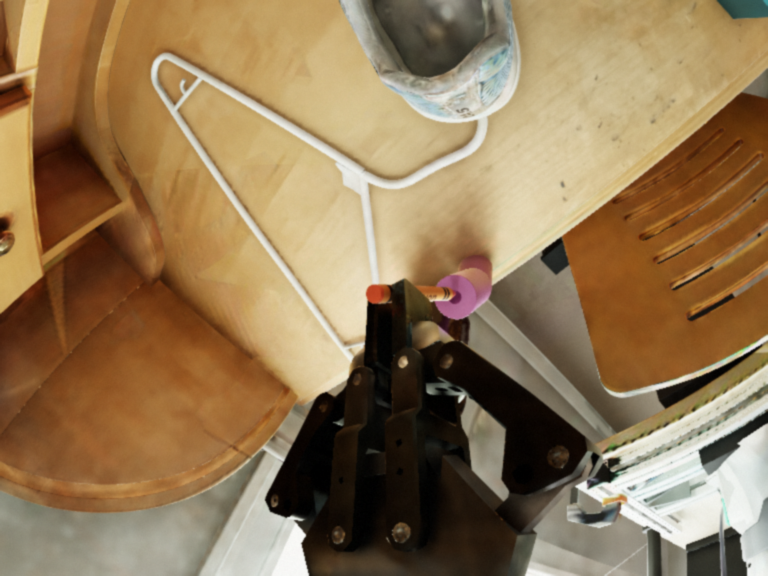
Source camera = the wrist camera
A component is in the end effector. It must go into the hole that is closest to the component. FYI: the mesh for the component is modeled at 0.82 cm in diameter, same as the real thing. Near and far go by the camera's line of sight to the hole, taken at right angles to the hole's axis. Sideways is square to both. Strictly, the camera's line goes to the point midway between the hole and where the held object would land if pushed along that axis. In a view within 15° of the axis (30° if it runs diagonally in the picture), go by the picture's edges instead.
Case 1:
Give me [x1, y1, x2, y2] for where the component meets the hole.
[410, 260, 510, 360]
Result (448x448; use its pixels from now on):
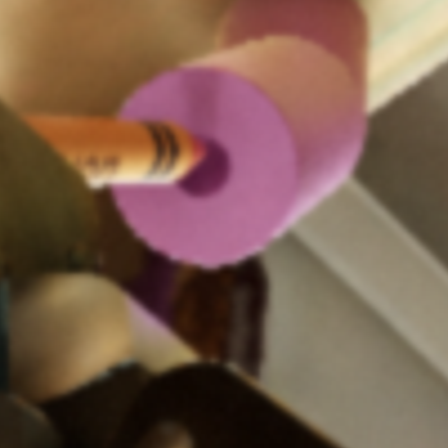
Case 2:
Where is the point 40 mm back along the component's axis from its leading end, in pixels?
(71, 151)
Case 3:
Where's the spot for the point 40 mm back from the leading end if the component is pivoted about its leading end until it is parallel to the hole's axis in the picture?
(92, 204)
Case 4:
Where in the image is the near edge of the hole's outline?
(227, 152)
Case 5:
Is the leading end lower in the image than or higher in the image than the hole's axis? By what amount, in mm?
higher, 2.4 mm
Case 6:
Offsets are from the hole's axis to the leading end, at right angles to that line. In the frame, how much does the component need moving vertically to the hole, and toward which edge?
2.4 mm, toward the bottom edge
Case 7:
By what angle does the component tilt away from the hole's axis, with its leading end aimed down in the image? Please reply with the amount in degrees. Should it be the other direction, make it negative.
9.7
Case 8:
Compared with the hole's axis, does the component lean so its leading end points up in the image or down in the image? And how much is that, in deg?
down, 9.7 deg
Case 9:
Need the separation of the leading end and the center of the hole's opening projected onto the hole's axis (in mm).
2.4 mm
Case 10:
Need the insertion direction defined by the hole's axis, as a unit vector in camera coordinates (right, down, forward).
[0.48, -0.14, 0.86]
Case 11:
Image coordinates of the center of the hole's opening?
(200, 166)
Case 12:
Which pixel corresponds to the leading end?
(194, 151)
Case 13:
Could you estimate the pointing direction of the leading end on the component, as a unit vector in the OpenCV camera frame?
[0.54, 0.01, 0.84]
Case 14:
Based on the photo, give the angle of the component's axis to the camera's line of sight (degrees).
21.5 deg
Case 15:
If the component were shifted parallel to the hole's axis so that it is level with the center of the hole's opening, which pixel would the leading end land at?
(199, 148)
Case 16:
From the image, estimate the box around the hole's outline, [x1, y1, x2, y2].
[171, 136, 230, 197]
